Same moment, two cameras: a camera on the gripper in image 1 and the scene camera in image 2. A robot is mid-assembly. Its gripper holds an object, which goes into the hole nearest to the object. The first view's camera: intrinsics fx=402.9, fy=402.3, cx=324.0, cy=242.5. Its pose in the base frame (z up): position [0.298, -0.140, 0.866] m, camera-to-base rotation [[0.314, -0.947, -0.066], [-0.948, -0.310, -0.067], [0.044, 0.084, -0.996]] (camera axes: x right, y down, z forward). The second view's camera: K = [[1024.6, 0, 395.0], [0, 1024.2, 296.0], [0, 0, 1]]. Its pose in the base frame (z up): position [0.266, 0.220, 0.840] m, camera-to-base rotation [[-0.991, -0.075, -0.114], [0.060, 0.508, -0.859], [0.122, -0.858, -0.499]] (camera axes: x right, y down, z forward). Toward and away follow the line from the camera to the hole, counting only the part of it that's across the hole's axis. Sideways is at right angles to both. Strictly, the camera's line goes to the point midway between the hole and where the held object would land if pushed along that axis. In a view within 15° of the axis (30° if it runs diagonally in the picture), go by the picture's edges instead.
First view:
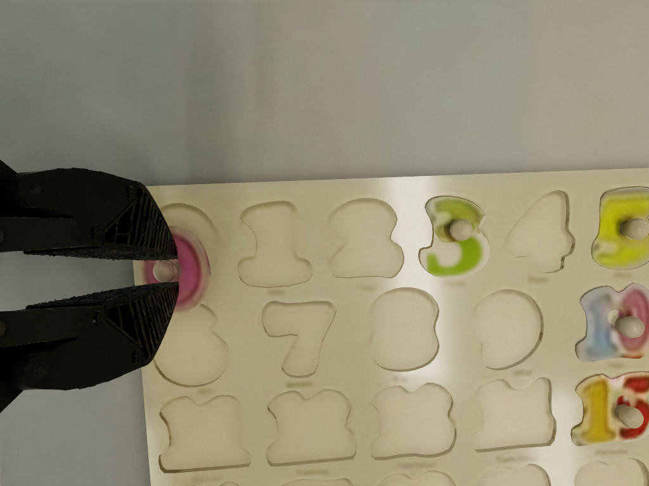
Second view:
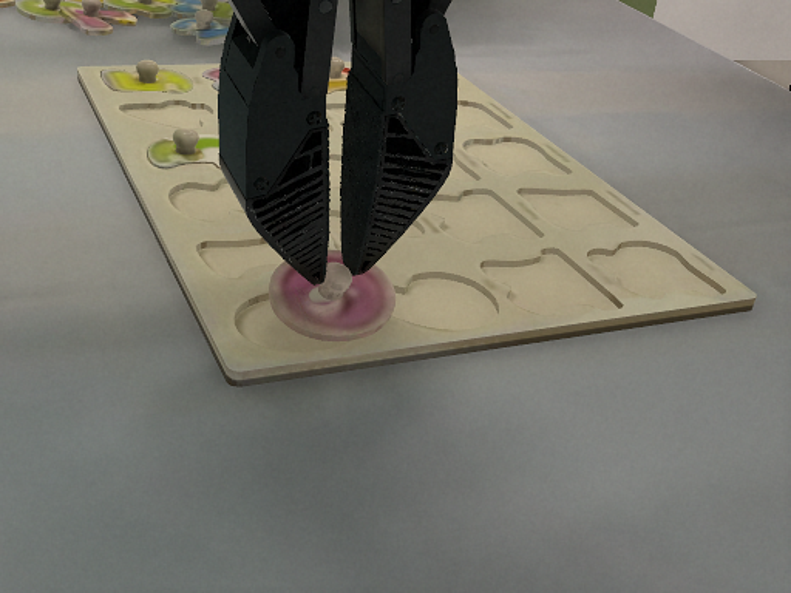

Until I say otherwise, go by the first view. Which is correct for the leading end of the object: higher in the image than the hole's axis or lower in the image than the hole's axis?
lower

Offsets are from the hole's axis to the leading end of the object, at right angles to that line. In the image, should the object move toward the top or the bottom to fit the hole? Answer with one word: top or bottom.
top

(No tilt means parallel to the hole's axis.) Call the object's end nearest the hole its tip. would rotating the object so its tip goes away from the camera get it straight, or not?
yes

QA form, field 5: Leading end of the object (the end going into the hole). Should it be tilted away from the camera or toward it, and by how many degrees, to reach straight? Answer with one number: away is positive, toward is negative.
18°

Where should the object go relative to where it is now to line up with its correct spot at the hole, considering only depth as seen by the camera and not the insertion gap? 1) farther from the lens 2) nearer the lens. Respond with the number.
2

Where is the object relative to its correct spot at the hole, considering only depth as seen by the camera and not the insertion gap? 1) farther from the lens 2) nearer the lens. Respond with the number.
1

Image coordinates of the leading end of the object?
[175, 269]

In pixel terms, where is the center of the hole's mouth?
[180, 246]

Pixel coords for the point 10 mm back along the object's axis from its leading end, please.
[162, 272]

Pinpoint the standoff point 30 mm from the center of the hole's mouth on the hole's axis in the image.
[160, 252]

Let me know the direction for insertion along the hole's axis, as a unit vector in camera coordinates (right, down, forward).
[-0.04, -0.08, 1.00]

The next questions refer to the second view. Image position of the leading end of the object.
[332, 298]

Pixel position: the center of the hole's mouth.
[299, 319]

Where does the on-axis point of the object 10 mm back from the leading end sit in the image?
[339, 279]

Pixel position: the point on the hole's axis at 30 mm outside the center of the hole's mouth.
[306, 242]

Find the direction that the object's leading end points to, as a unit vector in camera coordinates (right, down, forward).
[-0.26, 0.65, 0.71]

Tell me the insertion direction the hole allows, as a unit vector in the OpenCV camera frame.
[-0.12, 0.86, 0.50]

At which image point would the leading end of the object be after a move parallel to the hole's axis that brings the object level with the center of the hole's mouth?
[330, 317]

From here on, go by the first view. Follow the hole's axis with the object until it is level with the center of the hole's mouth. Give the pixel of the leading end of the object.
[180, 267]

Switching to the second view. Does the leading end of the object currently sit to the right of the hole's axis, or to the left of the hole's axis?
right

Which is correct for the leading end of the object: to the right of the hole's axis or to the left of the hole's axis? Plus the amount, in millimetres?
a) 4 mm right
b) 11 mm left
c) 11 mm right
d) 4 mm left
c
